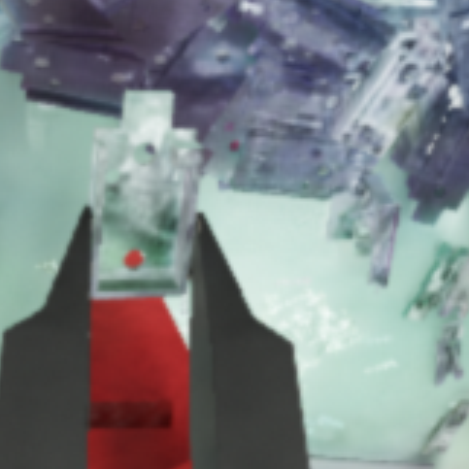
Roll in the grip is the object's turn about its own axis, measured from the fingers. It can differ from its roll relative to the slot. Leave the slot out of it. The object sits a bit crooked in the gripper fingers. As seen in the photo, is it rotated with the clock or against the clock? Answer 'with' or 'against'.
against
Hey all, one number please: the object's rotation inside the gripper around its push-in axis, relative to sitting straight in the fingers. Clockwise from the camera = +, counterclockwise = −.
-9.6°
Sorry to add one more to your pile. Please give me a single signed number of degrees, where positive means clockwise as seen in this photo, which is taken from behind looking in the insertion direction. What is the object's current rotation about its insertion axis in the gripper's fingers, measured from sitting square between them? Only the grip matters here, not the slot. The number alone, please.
-9.6
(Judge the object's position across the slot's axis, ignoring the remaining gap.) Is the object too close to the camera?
No.
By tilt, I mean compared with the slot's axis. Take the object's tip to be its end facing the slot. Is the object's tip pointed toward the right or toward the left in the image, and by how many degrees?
Toward the left, 3.3°
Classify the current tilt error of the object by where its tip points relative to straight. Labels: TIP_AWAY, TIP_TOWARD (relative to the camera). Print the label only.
TIP_TOWARD
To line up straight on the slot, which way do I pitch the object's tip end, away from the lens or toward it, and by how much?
Away from the lens, 12.3°
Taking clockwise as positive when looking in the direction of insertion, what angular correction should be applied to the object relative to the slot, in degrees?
10.1°
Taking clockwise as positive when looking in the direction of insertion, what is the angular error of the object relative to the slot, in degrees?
-10.1°
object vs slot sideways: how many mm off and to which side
0.9 mm, right
